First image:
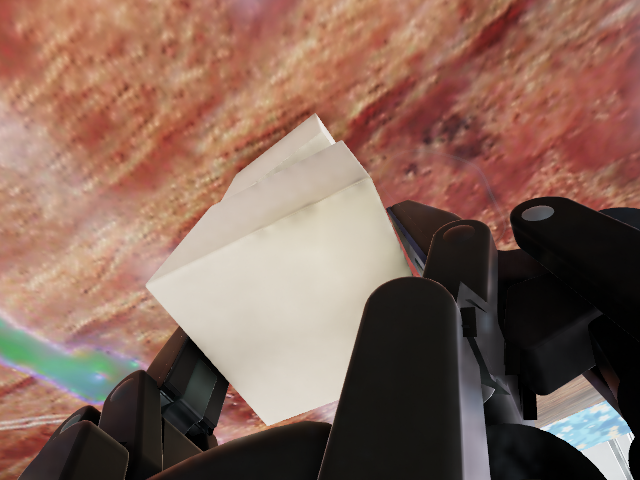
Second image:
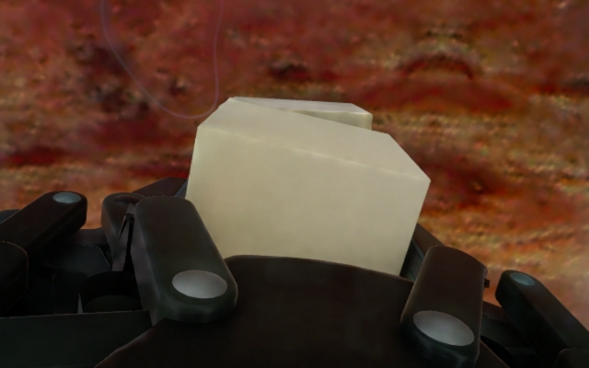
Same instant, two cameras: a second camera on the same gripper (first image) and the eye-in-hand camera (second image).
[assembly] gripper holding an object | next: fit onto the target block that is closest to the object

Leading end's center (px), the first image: (307, 235)
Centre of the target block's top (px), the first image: (307, 226)
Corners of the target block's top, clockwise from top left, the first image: (211, 214), (322, 130), (396, 237), (296, 300)
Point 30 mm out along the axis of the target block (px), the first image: (310, 261)
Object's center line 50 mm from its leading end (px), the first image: (307, 304)
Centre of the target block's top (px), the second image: (291, 185)
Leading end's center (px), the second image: (292, 191)
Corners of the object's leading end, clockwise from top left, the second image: (229, 96), (389, 134), (347, 275), (200, 244)
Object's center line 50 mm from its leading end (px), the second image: (290, 245)
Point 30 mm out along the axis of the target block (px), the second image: (292, 205)
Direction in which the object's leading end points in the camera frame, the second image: [0.00, -0.30, 0.96]
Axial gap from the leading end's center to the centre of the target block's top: 8.4 mm
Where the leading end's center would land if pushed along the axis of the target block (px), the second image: (291, 186)
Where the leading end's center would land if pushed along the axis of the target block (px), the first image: (307, 226)

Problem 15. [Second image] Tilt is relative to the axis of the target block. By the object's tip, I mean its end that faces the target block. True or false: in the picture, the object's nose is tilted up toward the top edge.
True

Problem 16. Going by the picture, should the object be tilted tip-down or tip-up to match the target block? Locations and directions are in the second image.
tip-down

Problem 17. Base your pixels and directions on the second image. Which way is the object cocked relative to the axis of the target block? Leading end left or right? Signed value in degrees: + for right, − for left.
0.8

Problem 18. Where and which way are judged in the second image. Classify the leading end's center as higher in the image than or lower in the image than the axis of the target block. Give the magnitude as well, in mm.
Lower, 0.2 mm

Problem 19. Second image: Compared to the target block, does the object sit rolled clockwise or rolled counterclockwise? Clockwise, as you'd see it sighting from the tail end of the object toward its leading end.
Clockwise

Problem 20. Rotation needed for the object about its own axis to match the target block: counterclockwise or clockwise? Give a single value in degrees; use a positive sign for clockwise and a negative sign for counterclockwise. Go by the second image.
-9.7

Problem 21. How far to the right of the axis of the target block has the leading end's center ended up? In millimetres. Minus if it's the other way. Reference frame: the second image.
0.1
